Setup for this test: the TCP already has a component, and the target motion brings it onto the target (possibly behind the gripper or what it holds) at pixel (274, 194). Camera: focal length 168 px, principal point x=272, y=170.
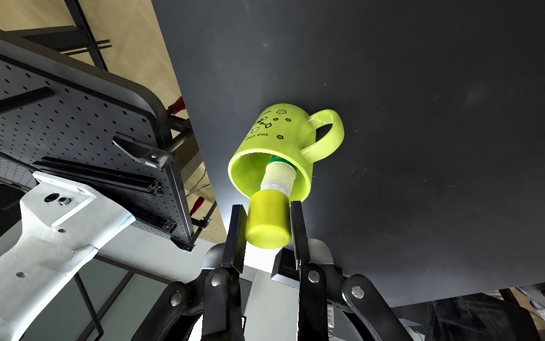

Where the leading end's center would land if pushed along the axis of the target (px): x=273, y=190
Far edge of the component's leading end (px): x=266, y=214
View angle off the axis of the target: 55 degrees

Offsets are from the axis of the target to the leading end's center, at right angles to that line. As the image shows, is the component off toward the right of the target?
No

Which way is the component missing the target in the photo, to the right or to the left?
It's missing it to the left.

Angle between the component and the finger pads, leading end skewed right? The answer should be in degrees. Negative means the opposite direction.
0

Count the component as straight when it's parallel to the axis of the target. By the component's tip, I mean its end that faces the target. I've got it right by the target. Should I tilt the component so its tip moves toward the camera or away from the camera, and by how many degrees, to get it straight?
Tip toward the camera, 7°

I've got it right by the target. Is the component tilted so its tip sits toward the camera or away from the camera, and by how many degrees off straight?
Tip away from the camera, 7°
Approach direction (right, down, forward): [0.25, -0.69, 0.68]

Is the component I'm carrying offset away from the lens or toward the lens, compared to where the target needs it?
It's offset toward the lens.

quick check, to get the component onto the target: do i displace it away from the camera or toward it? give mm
away from the camera, 4.7 mm
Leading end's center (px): x=269, y=202

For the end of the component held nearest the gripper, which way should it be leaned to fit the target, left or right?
left

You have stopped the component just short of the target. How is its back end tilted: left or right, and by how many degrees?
Right, 13°
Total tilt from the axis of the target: 15 degrees
